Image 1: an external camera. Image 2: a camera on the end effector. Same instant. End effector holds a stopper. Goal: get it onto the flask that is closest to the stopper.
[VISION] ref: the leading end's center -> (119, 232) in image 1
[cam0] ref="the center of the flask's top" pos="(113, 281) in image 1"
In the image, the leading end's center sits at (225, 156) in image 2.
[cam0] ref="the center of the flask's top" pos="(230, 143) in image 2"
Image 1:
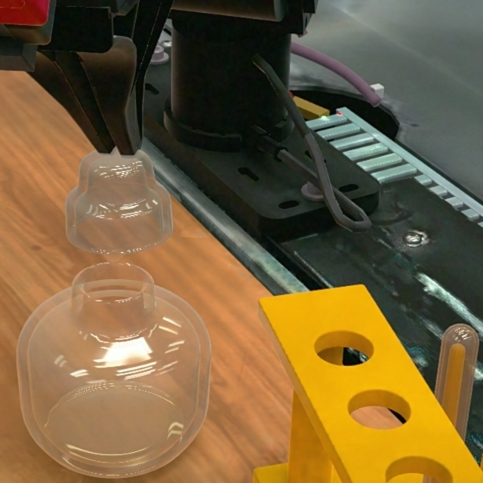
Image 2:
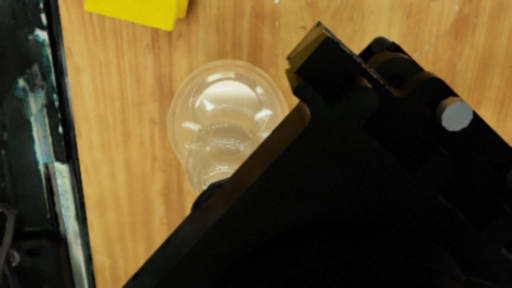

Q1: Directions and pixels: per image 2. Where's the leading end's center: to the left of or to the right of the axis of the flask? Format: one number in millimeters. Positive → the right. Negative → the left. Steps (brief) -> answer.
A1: Leading end at (225, 156), flask at (230, 143)
Gap along the axis ≈ 20.9 mm
Pushed straight on, it lands at (225, 142)
Its miss has a component of 5.2 px to the left
Scale that way ≈ 1.85 px/mm
Offset = 5.2 / 1.85 = 2.8 mm
Answer: -2.8

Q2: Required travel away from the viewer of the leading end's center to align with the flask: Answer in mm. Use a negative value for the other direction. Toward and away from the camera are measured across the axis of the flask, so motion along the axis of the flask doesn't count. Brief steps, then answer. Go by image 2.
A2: Image 2: leading end at (225, 156), flask at (230, 143)
Image 1: leading end at (119, 232), flask at (113, 281)
Let g be the gap along the axis, d the offset away from image 2's camera, and s the offset to the right in image 2
s ≈ -2.8 mm
In image 2 it looks 6.3 mm out along the axis: 0.34 g + 0.94 d + 0.02 s = 6.3
In image 1 it looks 17.7 mm out along the axis: 0.83 g + 0.5 d - 0.24 s = 17.7
Solving: g = 21.0 mm, d = -0.8 mm
Answer: 0.8

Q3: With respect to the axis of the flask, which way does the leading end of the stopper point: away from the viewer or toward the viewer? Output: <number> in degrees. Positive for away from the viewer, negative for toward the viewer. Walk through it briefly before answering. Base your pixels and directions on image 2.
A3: If it were straight, the stopper would be seen about 21° from end-on
It's seen about 28° from end-on
Its back end leans 28 - 21 = 7° away from the viewer, so its leading end points toward the viewer
Answer: -7

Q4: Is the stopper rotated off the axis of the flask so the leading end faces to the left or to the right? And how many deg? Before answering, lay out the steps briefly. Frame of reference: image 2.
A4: Leading end at (225, 156)
20 mm back along its center line: (225, 177)
If it were straight, that would be at (225, 172)
The difference has a component of 0.5 px to the left
At about 2.19 px/mm, that's 0.5 / 2.19 = 0.2 mm
Its back end leans asin(0.2 / 20) = 1° that way, so its leading end points to the right
Answer: right, 1°
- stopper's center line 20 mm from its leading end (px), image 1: (116, 182)
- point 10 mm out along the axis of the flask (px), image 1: (112, 258)
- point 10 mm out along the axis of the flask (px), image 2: (230, 150)
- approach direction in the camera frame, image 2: [-0.07, -0.34, 0.94]
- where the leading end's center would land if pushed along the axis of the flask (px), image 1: (120, 280)

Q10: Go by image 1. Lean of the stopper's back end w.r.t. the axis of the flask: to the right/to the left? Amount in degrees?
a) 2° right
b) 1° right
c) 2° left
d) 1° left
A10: c
